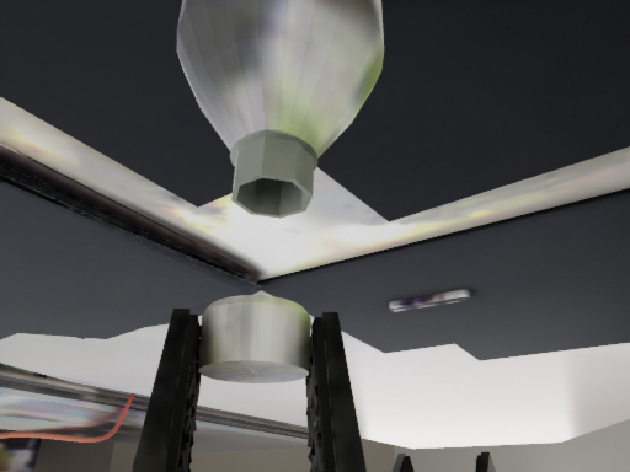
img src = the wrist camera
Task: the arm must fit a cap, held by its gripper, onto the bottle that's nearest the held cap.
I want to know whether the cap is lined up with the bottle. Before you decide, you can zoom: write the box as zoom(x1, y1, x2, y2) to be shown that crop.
zoom(80, 90, 400, 410)
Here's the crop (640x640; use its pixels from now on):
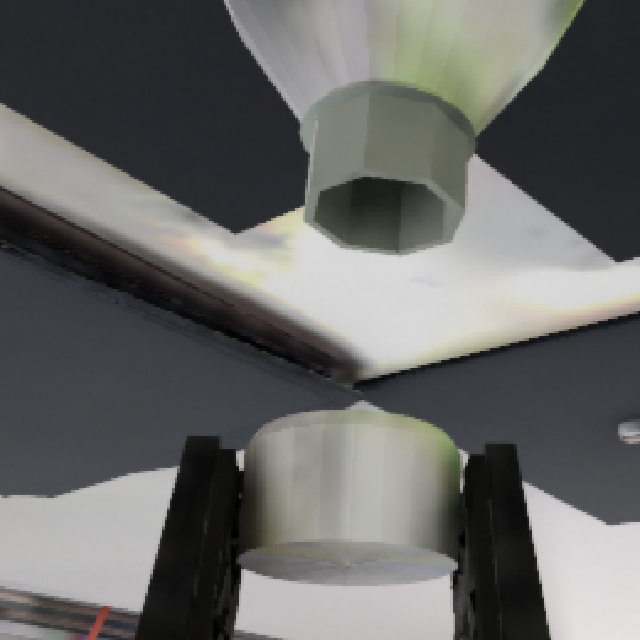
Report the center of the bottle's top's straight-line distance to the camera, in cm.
14.9 cm
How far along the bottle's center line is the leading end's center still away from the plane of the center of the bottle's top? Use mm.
31.2 mm
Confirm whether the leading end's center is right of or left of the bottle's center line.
left
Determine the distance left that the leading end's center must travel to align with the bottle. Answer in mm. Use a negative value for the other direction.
-1.8
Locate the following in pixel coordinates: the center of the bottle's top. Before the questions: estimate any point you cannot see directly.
(384, 215)
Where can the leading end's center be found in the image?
(354, 442)
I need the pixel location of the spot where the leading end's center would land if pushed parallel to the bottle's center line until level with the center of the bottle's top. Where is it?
(369, 242)
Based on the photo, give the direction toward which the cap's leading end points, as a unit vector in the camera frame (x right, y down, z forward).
[0.00, -0.90, 0.44]
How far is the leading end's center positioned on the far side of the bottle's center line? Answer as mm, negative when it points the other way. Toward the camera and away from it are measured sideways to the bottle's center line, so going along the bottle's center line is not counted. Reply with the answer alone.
+7.8
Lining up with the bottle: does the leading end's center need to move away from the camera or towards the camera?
towards
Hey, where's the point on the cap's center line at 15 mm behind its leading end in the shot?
(348, 554)
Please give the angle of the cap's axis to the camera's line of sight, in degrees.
72°
